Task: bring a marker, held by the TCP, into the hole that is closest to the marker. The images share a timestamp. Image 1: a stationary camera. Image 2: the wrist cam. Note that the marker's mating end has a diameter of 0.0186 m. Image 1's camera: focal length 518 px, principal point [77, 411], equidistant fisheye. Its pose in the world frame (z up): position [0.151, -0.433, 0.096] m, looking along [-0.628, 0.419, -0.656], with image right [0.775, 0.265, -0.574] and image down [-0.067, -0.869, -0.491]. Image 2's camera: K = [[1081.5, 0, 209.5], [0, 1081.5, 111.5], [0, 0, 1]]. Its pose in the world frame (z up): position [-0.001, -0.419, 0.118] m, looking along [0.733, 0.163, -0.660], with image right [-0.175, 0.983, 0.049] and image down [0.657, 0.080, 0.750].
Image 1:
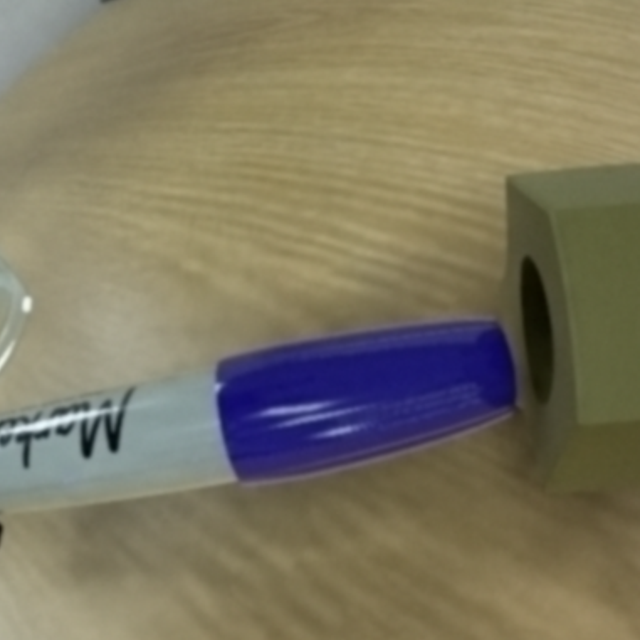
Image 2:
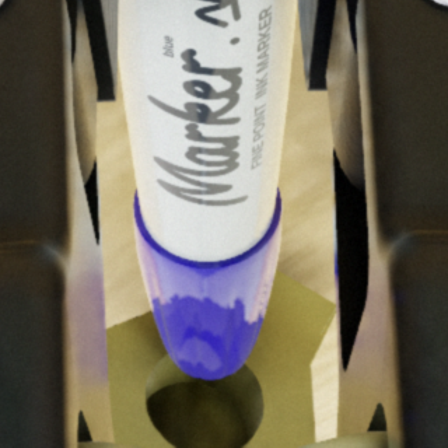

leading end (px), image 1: [499, 366]
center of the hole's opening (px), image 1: [536, 330]
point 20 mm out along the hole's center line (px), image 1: [407, 343]
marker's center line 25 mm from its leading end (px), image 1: [352, 398]
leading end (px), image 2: [209, 339]
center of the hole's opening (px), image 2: [204, 398]
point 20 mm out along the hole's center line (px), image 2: [226, 340]
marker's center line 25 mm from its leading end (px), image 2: [208, 269]
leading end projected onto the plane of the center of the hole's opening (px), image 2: [204, 354]
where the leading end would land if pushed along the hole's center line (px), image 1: [530, 363]

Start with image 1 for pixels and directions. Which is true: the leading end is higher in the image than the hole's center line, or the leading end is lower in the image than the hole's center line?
lower

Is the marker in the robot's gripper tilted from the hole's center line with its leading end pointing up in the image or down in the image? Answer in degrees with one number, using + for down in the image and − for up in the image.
-6.3

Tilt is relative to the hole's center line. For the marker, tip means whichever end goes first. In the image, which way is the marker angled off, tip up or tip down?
Tip up

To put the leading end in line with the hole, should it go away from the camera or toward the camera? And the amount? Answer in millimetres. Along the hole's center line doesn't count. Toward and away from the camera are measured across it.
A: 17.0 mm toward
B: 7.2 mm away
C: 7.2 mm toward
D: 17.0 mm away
C

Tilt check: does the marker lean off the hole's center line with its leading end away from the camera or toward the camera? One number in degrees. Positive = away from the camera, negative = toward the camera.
9.6

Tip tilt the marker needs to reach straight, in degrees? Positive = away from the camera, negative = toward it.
-9.6°
